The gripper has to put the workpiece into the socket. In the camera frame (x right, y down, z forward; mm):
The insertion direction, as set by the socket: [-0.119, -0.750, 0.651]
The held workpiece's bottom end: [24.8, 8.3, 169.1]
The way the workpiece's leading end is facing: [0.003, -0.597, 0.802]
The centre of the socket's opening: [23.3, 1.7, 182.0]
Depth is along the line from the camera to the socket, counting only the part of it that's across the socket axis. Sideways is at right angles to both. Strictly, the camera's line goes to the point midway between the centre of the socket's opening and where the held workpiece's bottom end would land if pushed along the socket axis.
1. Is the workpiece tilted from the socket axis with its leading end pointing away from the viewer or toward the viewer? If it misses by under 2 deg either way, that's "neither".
Away
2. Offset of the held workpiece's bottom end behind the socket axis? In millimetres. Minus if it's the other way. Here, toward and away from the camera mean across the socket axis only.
-5.3
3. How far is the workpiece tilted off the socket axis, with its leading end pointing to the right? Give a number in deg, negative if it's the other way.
3
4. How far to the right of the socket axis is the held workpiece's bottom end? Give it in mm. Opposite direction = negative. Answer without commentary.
1.3
